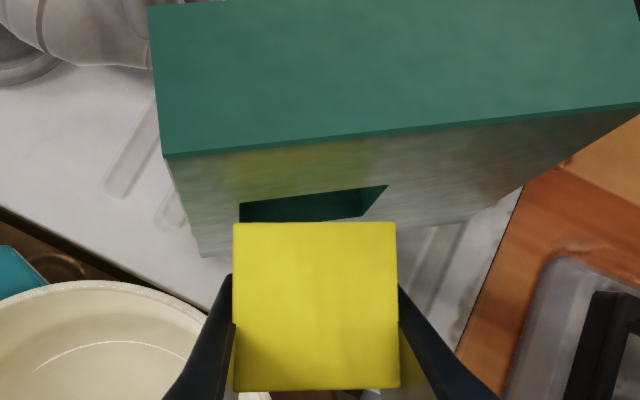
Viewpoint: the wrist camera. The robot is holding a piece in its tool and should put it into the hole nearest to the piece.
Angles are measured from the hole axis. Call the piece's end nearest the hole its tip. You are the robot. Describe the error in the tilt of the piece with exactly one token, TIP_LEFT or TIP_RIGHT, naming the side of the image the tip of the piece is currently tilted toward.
TIP_RIGHT
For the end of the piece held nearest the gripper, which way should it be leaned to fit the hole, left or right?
right
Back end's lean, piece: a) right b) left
b
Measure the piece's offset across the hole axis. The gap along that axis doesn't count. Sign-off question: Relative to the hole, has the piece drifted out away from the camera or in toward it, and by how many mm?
In toward the camera, 10 mm
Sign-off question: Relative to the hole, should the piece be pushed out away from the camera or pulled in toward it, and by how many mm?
Out away from the camera, 10 mm
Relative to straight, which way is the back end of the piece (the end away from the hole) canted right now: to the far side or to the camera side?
Far side
